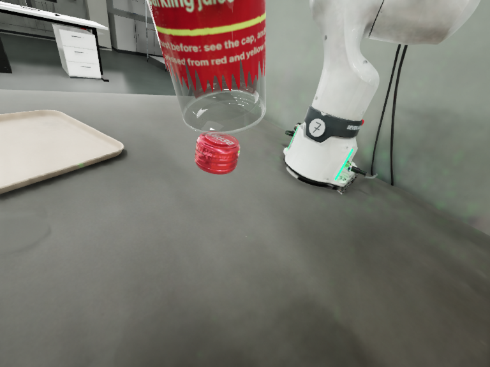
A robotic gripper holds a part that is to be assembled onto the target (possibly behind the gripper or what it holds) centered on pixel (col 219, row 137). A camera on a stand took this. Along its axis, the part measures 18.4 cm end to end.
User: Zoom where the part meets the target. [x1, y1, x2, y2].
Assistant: [120, 0, 330, 210]
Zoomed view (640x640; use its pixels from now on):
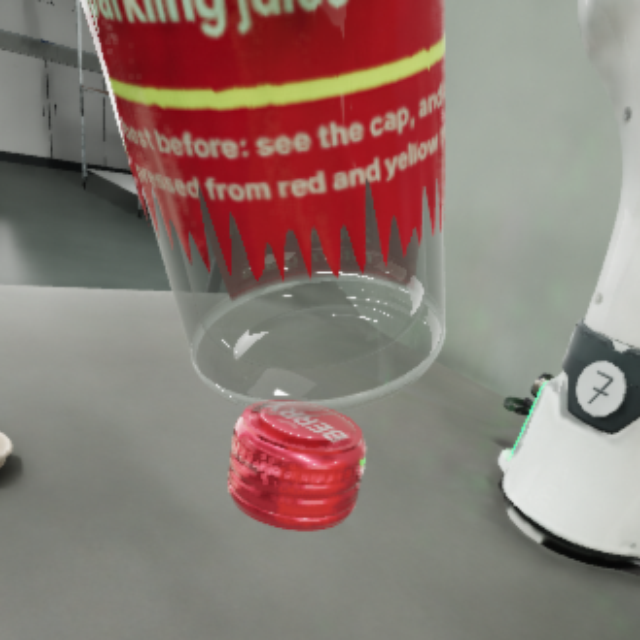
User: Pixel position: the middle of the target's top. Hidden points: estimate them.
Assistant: (304, 419)
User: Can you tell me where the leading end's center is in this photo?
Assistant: (321, 352)
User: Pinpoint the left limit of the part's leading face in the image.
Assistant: (207, 357)
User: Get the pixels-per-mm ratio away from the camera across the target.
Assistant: 1.9
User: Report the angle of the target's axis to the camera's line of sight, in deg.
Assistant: 67°
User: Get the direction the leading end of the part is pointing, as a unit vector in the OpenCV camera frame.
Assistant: [0.06, 0.66, 0.75]
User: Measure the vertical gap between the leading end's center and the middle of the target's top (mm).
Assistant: 10.1 mm
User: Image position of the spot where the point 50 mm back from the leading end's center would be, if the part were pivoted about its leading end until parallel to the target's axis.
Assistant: (367, 68)
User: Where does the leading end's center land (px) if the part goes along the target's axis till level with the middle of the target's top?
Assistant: (313, 396)
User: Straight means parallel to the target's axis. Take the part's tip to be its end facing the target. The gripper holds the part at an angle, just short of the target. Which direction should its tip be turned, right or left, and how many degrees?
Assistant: Left, 16 degrees
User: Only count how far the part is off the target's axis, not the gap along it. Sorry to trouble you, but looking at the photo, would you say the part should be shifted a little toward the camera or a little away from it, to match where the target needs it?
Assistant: toward
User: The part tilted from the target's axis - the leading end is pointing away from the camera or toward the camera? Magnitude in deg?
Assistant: away, 15°
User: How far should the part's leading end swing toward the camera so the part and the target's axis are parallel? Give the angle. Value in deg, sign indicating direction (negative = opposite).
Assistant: 15
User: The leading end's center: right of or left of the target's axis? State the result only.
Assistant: right
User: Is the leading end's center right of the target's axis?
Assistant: yes
